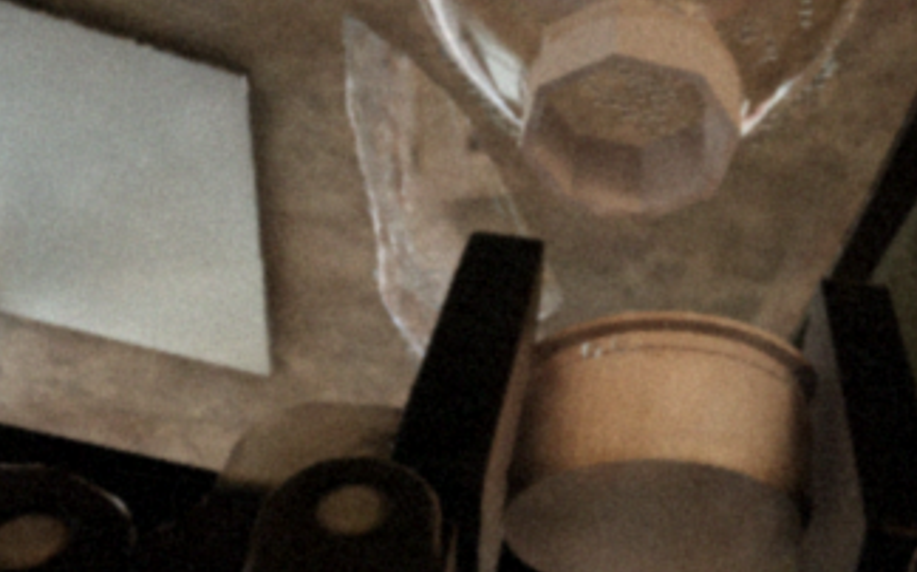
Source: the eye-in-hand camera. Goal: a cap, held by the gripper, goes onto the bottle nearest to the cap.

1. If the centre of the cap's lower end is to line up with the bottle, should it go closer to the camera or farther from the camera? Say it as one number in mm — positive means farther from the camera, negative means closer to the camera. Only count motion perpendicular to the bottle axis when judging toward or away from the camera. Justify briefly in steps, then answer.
Leading end at (662, 400), bottle at (629, 143)
Gap along the axis ≈ 32.5 mm
Pushed straight on, it lands at (664, 169)
Its miss has a component of 25.0 px farther from the camera
Scale that way ≈ 6.64 px/mm
Offset = 25.0 / 6.64 = 3.8 mm
So: -3.8
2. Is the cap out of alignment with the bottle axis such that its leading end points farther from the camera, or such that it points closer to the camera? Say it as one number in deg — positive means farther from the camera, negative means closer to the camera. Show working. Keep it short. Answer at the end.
If it were straight, the cap would be seen about 53° from end-on
It's seen about 58° from end-on
Its back end leans 58 - 53 = 5° farther from the camera, so its leading end points closer to the camera
So: -5
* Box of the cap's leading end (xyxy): [502, 307, 821, 477]
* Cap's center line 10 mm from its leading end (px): (661, 494)
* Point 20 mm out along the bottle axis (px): (623, 276)
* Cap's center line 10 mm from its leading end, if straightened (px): (661, 489)
